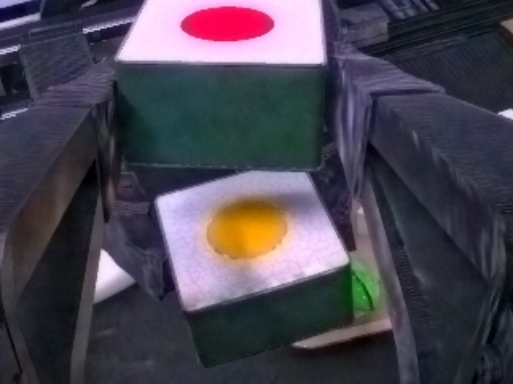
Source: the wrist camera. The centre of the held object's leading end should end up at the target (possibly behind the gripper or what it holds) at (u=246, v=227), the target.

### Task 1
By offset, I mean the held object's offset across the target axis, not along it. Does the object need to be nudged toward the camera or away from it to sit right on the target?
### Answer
Toward it

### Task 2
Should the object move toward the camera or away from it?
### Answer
toward

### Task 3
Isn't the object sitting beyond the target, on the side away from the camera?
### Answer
Yes

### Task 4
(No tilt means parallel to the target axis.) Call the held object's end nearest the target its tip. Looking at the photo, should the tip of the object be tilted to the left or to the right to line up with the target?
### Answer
To the right.

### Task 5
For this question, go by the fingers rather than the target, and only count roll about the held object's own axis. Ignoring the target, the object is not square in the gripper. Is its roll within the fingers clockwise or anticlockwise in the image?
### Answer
Clockwise

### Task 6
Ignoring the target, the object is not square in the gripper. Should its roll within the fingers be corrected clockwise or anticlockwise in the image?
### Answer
Anticlockwise

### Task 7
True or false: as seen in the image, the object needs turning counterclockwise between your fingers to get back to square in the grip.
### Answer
True

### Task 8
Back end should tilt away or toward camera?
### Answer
toward

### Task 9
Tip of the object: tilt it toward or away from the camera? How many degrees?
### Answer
Away, 9.5°

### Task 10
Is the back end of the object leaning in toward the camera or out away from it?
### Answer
away

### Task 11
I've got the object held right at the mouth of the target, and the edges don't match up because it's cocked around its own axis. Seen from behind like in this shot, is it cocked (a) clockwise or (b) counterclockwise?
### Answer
a
